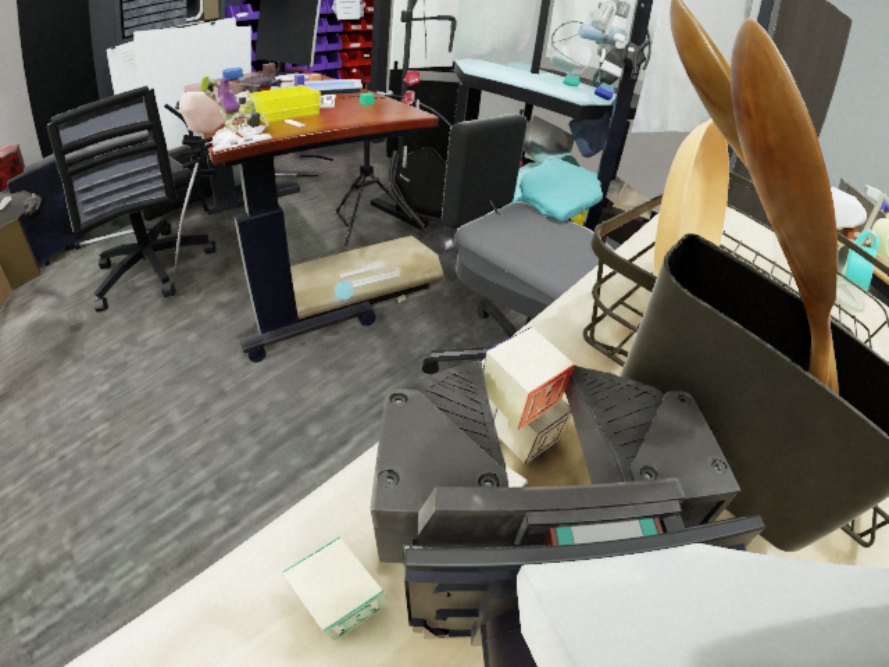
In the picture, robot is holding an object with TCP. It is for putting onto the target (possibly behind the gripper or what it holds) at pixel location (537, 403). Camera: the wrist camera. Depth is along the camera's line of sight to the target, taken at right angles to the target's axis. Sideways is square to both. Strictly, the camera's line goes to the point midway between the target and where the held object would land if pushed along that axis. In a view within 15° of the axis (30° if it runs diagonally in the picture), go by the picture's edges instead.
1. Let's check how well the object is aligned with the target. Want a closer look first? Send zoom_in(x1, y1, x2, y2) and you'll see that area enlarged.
zoom_in(420, 310, 640, 530)
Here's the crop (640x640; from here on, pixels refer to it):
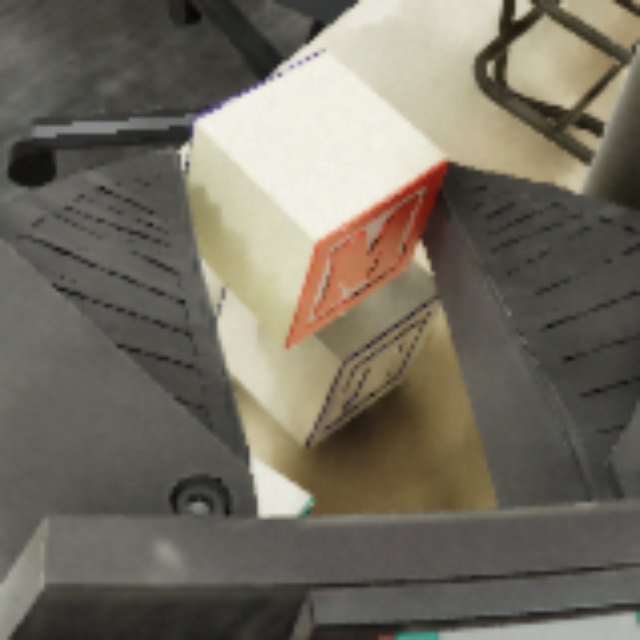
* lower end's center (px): (292, 250)
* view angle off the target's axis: 42°
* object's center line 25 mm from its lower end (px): (318, 156)
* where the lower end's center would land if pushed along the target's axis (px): (279, 290)
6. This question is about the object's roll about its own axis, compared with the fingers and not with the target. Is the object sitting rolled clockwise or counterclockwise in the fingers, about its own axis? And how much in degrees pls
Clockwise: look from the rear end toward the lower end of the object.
counterclockwise, 35°
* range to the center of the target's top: 23.4 cm
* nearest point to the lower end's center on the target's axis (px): (357, 233)
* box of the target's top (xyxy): [231, 190, 450, 365]
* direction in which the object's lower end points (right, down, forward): [-0.03, 0.71, 0.71]
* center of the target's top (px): (342, 272)
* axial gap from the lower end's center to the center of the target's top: 11.2 mm
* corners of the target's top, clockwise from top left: (231, 254), (339, 190), (450, 289), (344, 365)
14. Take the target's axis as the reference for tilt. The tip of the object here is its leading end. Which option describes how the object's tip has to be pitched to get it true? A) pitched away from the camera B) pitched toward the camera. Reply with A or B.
B
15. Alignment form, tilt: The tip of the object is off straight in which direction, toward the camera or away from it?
The tip is off straight by 4° away from the camera.
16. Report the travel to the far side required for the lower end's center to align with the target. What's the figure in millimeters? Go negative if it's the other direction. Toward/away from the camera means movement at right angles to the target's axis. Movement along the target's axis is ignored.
9.3
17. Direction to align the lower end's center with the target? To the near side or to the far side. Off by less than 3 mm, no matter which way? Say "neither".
far side
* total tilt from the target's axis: 5°
